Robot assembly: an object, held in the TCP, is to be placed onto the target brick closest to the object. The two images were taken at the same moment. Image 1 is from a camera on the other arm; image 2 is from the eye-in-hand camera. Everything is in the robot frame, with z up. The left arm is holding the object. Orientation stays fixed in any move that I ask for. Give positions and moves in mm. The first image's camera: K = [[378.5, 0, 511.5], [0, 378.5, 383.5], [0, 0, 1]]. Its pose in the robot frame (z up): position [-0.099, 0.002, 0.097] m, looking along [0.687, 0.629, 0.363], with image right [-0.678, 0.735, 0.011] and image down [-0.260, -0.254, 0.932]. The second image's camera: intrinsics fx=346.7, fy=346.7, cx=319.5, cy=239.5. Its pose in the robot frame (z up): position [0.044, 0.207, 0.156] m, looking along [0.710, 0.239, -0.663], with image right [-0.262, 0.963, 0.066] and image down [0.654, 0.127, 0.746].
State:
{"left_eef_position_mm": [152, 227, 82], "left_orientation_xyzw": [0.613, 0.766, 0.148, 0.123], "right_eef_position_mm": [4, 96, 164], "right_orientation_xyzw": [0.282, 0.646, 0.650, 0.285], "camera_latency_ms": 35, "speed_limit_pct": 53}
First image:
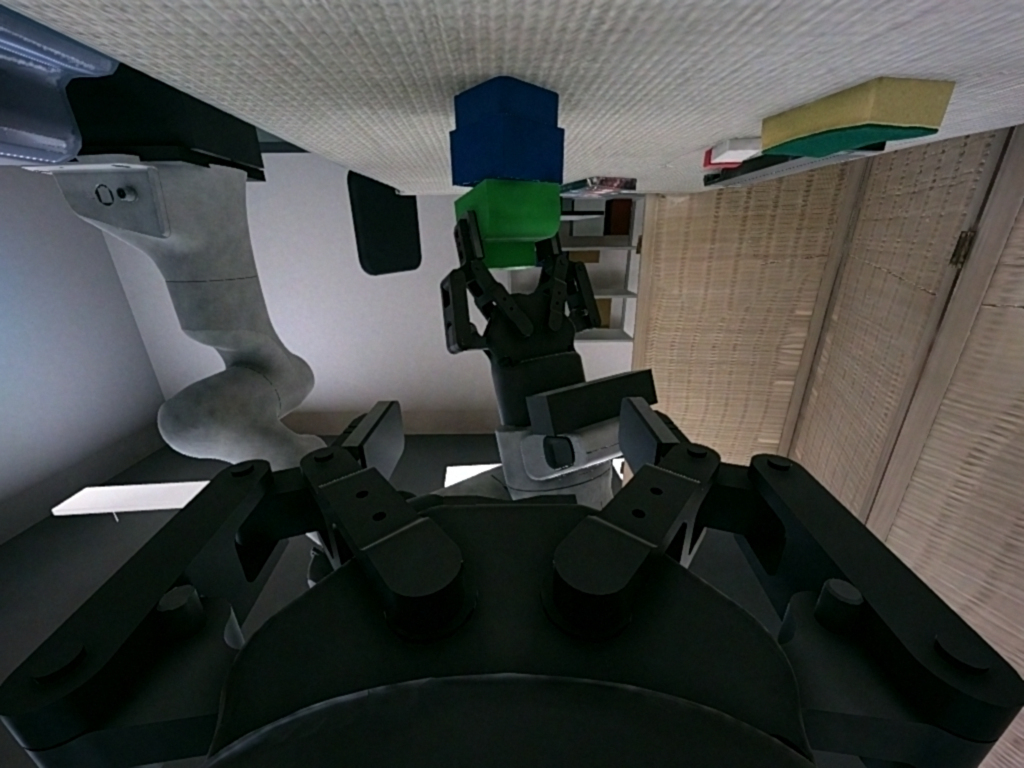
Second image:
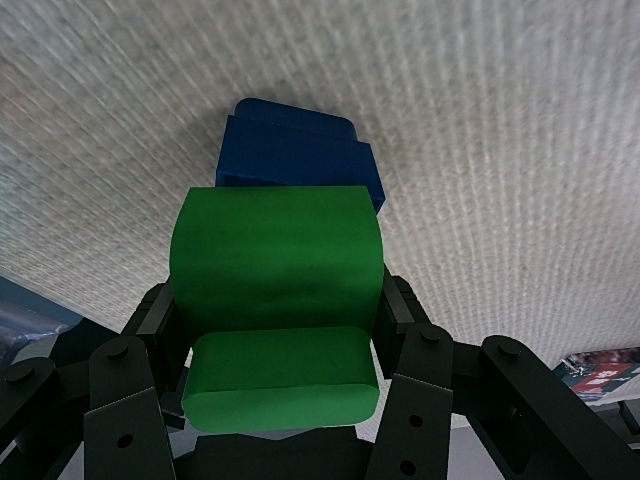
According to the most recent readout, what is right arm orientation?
[0.282, 0.646, 0.650, 0.285]

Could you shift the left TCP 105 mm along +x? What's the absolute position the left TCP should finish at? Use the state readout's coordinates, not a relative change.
[257, 227, 82]

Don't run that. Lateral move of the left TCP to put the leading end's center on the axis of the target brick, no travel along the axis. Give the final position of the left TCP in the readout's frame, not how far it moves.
[151, 229, 82]
